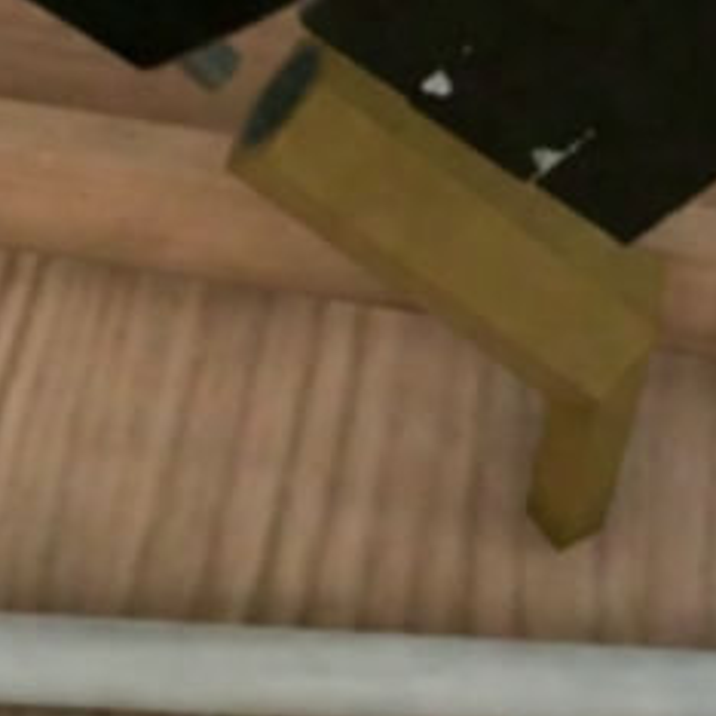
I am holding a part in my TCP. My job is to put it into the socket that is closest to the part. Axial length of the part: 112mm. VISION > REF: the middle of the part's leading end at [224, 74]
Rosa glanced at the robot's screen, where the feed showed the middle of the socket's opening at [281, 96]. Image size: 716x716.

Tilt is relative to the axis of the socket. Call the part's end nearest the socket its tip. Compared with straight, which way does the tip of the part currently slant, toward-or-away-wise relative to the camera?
Away from the camera

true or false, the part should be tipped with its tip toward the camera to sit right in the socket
true

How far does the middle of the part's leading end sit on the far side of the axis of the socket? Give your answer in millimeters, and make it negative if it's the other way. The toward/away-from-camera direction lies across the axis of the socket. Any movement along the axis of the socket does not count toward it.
-1.5
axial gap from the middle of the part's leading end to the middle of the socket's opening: 6.0 mm

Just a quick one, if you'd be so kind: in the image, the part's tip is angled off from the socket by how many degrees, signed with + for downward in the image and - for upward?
+5°

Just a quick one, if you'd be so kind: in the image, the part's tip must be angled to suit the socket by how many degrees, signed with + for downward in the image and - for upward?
-5°
